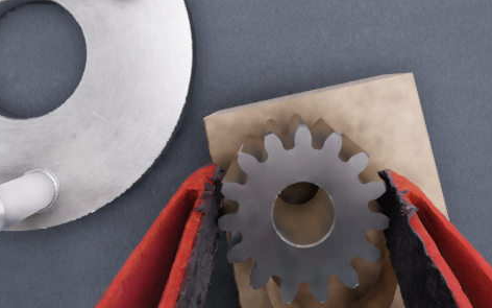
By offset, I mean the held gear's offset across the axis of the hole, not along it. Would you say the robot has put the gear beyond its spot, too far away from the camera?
No

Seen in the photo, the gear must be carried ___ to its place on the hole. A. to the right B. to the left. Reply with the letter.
A

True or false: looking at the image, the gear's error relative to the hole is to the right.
False
